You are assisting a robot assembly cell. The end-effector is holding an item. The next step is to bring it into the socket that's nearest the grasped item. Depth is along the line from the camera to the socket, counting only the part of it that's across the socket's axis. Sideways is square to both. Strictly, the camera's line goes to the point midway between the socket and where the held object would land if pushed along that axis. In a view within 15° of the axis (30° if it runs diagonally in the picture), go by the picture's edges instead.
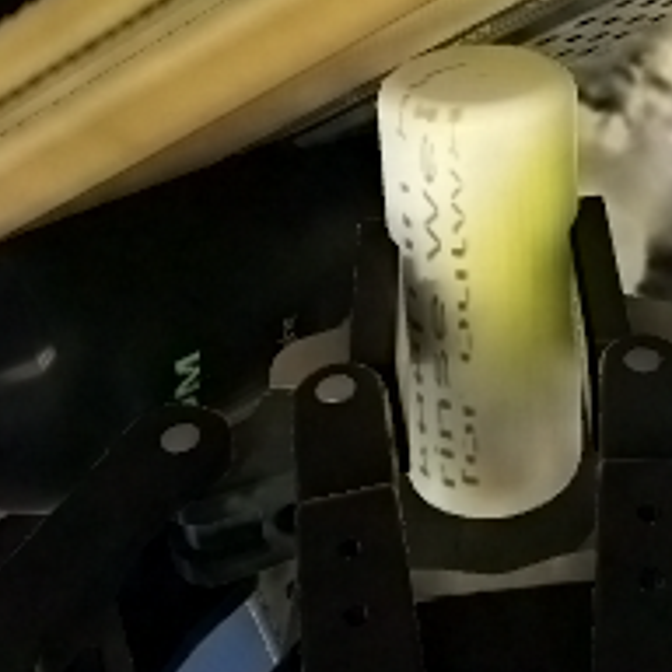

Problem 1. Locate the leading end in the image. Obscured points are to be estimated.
(495, 467)

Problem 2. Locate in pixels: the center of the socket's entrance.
(531, 519)

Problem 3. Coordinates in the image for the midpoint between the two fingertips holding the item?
(488, 253)

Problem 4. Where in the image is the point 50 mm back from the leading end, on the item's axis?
(479, 226)

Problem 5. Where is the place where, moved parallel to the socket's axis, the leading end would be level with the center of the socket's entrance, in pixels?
(532, 527)

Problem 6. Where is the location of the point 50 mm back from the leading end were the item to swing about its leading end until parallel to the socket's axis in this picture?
(357, 247)

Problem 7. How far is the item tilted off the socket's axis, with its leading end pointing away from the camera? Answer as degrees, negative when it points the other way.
13

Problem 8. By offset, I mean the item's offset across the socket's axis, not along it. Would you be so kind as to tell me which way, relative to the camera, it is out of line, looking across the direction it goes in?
Toward the camera

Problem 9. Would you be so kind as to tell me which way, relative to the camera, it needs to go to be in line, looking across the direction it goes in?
Away from the camera

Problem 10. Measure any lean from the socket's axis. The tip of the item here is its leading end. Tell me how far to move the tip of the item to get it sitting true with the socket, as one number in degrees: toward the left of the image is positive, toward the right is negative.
-21°

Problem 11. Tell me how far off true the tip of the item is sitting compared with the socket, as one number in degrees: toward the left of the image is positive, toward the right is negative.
21°
